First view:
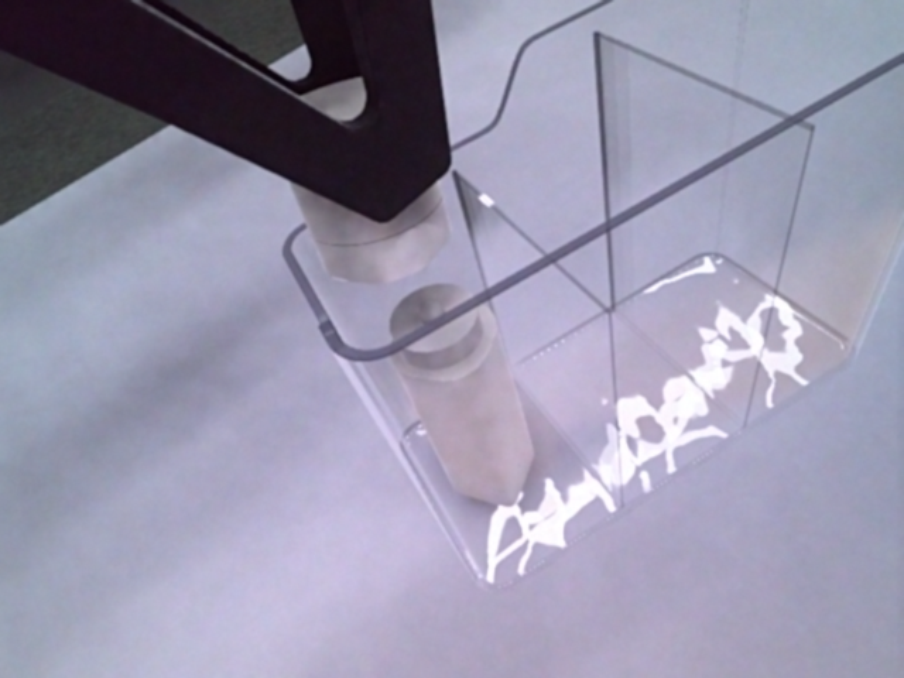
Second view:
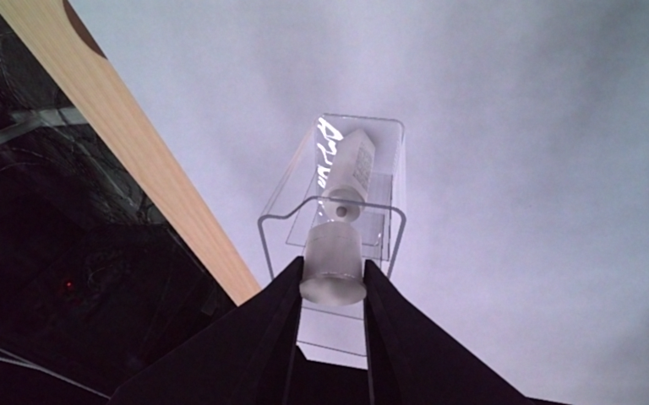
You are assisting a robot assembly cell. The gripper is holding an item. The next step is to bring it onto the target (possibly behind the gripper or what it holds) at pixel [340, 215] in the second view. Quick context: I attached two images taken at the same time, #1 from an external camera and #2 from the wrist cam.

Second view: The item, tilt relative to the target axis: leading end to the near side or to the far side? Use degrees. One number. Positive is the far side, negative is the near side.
-4
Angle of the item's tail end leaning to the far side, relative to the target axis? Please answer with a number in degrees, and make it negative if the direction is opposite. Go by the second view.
+4
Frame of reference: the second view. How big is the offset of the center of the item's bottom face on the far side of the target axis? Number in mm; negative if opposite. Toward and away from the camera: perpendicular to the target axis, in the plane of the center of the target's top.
-3.2
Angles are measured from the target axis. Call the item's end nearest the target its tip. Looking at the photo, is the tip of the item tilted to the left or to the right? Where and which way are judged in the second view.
To the left.
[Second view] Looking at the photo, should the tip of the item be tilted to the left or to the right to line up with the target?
To the right.
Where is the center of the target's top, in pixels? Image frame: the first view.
(428,303)
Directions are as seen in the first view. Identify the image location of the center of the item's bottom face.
(387,246)
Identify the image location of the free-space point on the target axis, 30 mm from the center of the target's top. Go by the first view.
(381,183)
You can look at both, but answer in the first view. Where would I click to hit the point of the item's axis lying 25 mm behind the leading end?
(342,111)
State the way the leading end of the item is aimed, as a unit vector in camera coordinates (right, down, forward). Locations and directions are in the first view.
[0.22, 0.76, 0.61]
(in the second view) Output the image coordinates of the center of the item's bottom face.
(334,237)
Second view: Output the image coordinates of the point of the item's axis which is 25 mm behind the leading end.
(332,290)
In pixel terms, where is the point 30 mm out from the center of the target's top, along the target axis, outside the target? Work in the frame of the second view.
(328,263)
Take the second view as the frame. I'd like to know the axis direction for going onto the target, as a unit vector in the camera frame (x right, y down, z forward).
[0.21, -0.66, 0.72]
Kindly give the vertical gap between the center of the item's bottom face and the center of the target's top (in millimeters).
17.6 mm
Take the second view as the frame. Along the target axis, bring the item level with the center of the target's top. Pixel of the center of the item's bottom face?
(340,210)
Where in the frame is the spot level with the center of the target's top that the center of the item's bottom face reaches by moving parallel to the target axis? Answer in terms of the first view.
(414,311)
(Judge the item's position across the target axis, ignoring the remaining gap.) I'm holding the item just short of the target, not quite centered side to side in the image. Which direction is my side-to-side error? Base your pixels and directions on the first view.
Leftward.
